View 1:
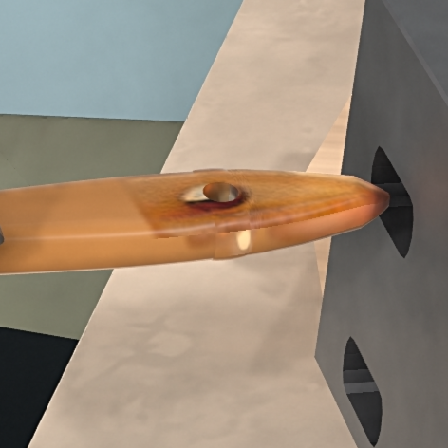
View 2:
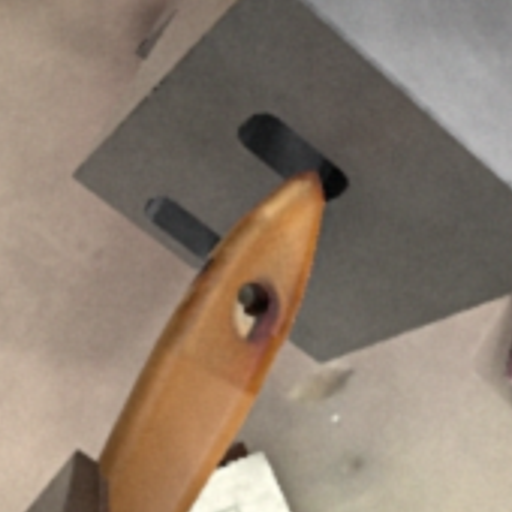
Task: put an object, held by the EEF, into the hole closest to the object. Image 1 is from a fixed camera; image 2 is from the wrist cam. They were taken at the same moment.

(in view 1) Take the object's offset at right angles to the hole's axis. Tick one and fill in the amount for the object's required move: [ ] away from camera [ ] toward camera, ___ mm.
Away from camera, 5.1 mm
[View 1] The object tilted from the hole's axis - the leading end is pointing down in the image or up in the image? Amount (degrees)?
1° up
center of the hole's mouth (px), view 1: (391, 201)
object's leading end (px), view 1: (388, 199)
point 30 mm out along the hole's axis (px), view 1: (235, 211)
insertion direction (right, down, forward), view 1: [0.97, -0.06, 0.23]
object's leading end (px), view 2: (312, 174)
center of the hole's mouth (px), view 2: (292, 159)
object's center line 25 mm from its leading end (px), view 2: (257, 275)
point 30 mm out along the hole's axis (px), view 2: (228, 278)
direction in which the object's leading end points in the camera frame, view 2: [0.45, -0.83, 0.35]
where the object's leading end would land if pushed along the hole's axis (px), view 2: (317, 165)
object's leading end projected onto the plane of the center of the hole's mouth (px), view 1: (400, 198)
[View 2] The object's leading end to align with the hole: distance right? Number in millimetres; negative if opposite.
-4.7
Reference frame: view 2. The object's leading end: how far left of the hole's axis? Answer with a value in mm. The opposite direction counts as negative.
-4.7
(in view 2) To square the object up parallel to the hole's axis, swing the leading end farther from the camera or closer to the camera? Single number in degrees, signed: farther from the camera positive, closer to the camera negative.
1
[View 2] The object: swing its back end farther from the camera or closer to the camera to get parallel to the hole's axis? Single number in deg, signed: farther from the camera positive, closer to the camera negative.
-1
